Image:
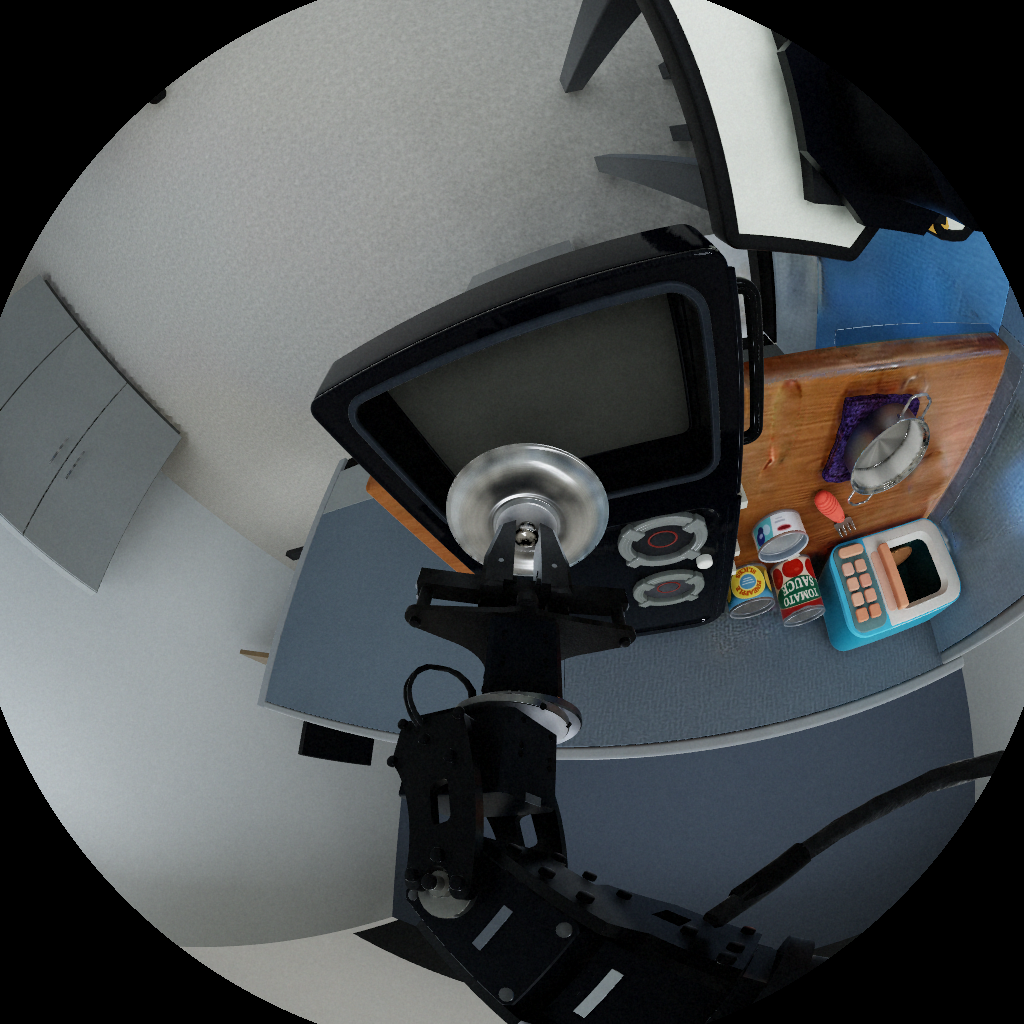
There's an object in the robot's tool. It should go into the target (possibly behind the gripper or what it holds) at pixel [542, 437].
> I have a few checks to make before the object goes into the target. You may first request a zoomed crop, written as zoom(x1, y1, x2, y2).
zoom(90, 90, 680, 680)
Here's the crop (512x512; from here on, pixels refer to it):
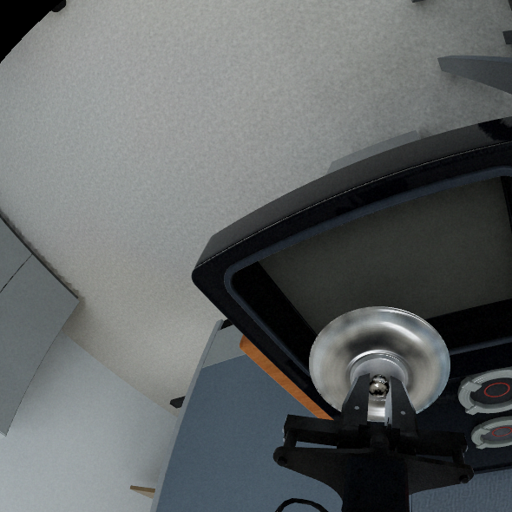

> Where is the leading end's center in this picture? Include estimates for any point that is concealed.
[379, 370]

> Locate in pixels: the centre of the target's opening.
[392, 301]

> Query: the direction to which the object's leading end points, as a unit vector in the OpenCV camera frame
[0.05, -0.58, 0.81]

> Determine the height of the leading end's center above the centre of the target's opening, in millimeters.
47.8 mm

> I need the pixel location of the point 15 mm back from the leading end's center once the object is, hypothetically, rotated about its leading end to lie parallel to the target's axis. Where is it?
[378, 389]

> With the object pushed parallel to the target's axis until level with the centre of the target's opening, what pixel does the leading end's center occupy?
[381, 319]

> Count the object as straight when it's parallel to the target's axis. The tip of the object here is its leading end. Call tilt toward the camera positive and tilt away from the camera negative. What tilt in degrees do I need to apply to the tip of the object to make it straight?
+18°

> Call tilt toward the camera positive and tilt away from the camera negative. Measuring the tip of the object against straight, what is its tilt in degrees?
-18°

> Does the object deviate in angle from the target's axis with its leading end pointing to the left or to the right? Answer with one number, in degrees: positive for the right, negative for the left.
-1

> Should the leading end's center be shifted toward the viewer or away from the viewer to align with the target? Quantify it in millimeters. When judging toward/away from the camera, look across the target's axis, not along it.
toward, 19.2 mm

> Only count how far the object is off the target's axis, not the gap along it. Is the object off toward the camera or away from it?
away
